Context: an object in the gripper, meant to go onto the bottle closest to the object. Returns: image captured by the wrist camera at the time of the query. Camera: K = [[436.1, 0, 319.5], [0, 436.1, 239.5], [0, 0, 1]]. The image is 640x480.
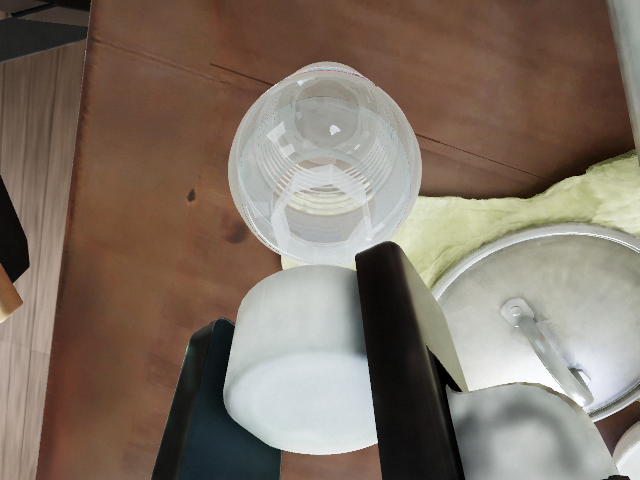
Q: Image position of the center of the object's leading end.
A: (319, 326)
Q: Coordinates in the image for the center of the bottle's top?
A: (322, 227)
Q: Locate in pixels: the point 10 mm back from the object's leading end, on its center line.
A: (319, 372)
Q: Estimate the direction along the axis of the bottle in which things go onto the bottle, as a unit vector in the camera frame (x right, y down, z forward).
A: [0.02, -0.40, 0.92]
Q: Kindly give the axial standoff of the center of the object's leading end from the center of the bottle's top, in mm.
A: 29
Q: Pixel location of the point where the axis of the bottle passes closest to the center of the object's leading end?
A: (320, 289)
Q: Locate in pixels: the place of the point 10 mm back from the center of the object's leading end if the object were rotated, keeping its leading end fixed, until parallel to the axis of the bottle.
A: (318, 362)
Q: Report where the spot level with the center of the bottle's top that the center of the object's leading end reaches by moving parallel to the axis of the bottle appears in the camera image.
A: (322, 257)
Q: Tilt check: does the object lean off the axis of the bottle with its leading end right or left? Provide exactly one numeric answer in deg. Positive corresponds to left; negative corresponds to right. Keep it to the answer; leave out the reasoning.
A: 1
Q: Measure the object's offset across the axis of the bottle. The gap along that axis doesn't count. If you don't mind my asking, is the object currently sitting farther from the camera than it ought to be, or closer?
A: farther
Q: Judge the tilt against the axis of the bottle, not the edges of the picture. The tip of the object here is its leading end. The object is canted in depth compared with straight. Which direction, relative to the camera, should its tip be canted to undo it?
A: Away from the camera
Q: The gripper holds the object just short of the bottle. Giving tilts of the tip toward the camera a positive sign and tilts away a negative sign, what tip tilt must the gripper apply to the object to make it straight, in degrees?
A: -13°
